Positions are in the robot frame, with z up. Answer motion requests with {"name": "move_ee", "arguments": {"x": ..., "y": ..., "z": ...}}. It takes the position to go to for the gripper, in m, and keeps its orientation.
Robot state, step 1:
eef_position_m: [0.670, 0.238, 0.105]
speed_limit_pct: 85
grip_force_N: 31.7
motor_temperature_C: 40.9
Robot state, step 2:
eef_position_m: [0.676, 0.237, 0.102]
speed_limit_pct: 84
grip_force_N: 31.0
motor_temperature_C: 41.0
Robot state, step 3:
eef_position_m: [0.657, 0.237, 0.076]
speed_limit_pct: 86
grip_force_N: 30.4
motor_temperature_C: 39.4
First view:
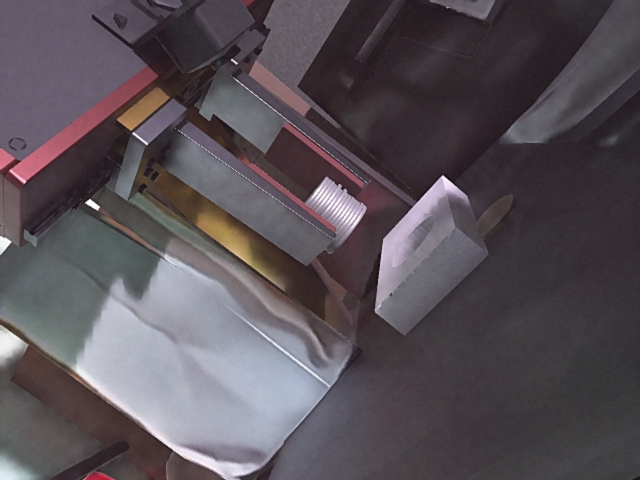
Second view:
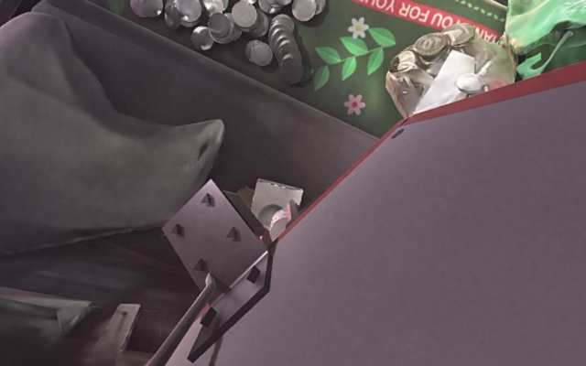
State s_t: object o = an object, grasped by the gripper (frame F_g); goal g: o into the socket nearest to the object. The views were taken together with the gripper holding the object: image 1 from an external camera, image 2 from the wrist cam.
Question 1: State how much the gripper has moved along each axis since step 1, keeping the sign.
[-0.013, -0.001, -0.029]
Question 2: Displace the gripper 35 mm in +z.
{"name": "move_ee", "arguments": {"x": 0.657, "y": 0.237, "z": 0.111}}
